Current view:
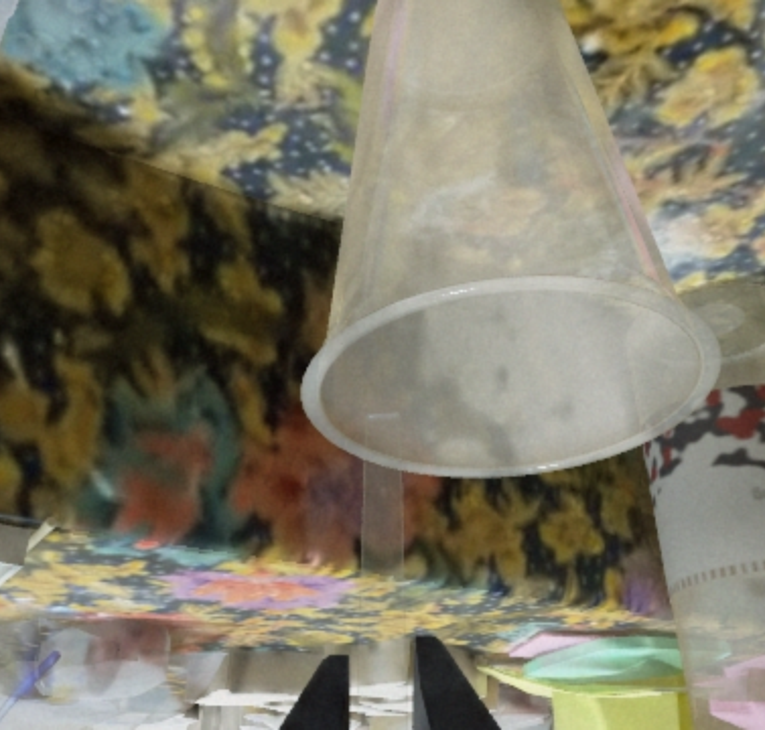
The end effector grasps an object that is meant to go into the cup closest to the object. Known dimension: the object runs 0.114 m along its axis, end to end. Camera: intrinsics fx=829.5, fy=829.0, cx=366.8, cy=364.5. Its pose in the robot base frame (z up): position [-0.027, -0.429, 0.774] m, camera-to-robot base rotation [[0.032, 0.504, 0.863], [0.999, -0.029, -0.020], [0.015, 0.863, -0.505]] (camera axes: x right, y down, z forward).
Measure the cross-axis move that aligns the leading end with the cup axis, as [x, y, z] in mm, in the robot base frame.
[0.0, 24.9, 0.0]
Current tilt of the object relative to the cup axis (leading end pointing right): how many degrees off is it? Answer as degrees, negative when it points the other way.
-1
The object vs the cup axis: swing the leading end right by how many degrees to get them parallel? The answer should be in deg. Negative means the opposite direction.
1
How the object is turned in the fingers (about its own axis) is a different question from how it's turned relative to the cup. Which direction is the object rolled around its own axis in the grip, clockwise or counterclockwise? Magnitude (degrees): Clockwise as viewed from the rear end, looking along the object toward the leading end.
Unclear from this view: probably between 15° clockwise and 13° counterclockwise. A closer look or another angle would help.
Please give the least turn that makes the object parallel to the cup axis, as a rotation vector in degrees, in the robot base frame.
[-1, 25, 0]
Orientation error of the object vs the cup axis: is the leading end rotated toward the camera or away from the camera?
away
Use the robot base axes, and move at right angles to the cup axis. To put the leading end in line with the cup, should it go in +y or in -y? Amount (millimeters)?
+y, 24.9 mm
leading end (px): (383, 415)
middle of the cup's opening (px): (505, 400)
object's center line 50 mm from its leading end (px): (383, 618)
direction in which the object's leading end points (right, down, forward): [0.02, -0.57, 0.82]
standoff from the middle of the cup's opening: 2.5 mm
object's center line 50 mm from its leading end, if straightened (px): (390, 675)
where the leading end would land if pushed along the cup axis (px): (382, 404)
